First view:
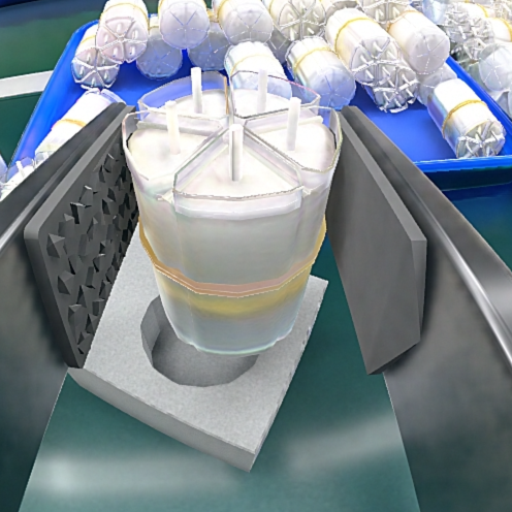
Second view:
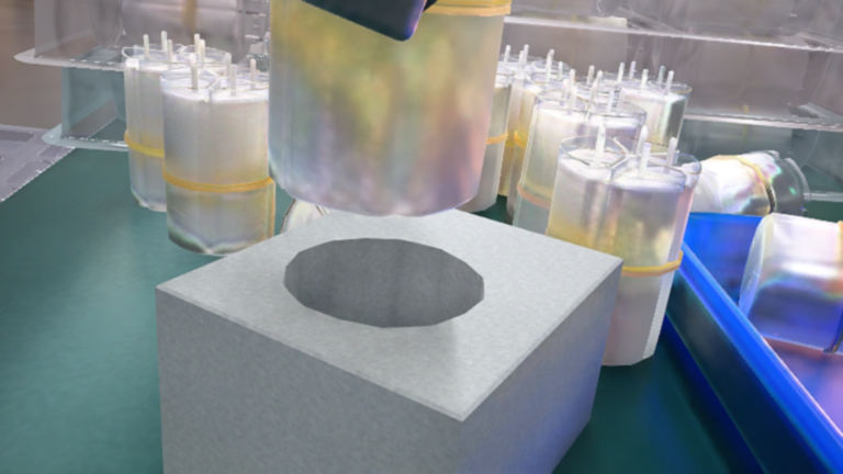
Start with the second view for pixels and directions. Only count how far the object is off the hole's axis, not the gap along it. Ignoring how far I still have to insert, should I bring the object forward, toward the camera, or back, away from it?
I should bring it back.
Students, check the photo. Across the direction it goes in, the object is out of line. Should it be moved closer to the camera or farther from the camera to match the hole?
Farther
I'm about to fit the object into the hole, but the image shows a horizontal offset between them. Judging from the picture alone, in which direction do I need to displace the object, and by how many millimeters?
Right, 3.4 mm.
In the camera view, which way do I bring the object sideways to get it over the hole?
To the right
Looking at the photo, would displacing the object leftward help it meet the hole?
No
